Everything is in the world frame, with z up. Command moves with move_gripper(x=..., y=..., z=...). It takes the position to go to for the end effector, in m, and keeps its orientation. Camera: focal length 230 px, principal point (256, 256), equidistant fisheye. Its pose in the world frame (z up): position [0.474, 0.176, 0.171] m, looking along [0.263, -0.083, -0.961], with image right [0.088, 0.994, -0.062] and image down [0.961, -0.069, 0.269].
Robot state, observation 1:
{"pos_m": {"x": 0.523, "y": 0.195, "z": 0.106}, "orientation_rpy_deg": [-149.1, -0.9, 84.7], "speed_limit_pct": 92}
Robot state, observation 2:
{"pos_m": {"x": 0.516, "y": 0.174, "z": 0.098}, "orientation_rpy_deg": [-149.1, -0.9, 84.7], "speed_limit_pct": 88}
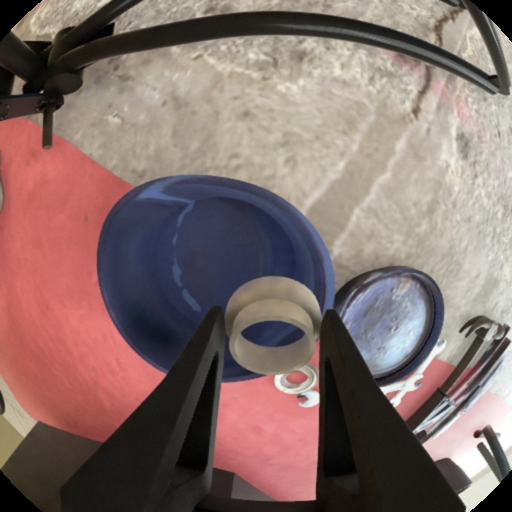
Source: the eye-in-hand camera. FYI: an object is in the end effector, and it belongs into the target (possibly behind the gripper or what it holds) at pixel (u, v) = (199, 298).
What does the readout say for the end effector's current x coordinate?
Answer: 0.516
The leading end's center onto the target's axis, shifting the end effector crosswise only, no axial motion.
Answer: move_gripper(x=0.519, y=0.134, z=0.098)
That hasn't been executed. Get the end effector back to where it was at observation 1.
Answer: move_gripper(x=0.523, y=0.195, z=0.106)
